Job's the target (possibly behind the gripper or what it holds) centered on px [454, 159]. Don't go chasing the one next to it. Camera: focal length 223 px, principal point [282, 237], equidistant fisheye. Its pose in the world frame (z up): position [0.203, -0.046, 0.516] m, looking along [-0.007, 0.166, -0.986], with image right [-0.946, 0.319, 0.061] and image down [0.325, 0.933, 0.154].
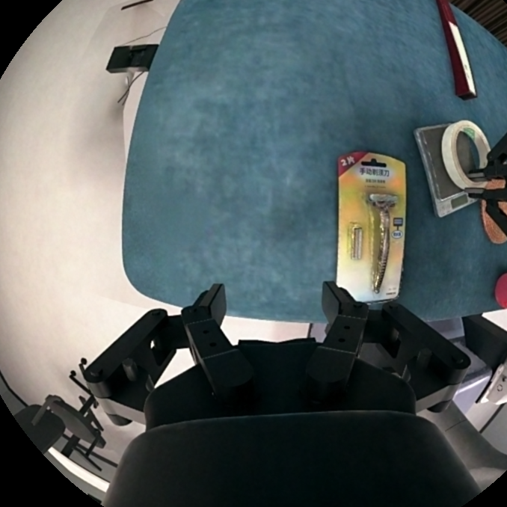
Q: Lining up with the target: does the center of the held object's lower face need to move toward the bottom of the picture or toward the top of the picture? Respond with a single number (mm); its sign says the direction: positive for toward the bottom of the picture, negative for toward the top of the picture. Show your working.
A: Leading end at [464, 156], target at [454, 159]
Gap along the axis ≈ 5.2 mm
Pushed straight on, it lands at [462, 156]
Its miss has a component of 1.3 px toward the top of the picture
Scale that way ≈ 0.69 px/mm
Offset = 1.3 / 0.69 = 1.9 mm
=> 1.9
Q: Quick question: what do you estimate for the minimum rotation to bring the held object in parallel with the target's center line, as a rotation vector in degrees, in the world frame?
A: [0, -3, 0]
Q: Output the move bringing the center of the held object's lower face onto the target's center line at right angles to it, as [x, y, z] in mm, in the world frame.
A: [19.0, 1.0, 0.0]
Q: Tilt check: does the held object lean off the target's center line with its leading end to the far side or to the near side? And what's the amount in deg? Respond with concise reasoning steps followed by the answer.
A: If it were straight, the held object would be seen about 51° from end-on
It's seen about 49° from end-on
Its tail end leans 51 - 49 = 2° to the near side, so its leading end points to the far side
=> far side, 2°
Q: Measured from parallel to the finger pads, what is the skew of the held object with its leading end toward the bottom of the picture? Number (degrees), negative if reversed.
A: 0
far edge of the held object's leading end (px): [482, 153]
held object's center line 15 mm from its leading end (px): [471, 154]
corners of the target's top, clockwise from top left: [421, 129], [464, 123], [480, 185], [440, 201]
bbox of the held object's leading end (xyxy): [441, 123, 483, 189]
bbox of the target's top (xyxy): [421, 123, 480, 201]
